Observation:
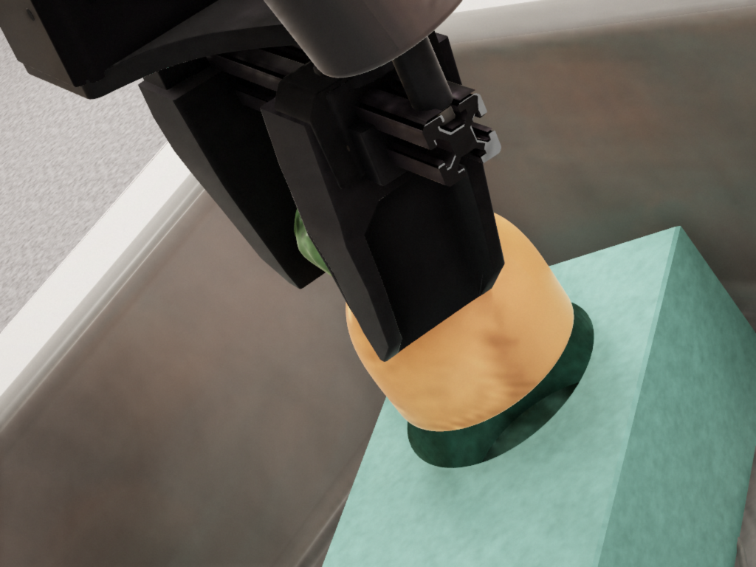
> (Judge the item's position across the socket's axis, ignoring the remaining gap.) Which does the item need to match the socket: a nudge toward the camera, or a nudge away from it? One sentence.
It needs a nudge toward the camera.

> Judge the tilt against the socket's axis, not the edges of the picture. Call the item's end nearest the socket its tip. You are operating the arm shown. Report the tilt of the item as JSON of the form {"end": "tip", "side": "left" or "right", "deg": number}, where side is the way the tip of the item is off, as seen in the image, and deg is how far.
{"end": "tip", "side": "left", "deg": 4}

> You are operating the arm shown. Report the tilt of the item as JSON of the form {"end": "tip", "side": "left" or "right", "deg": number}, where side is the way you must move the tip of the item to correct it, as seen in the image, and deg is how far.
{"end": "tip", "side": "right", "deg": 4}

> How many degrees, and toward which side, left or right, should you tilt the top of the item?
4 degrees, left
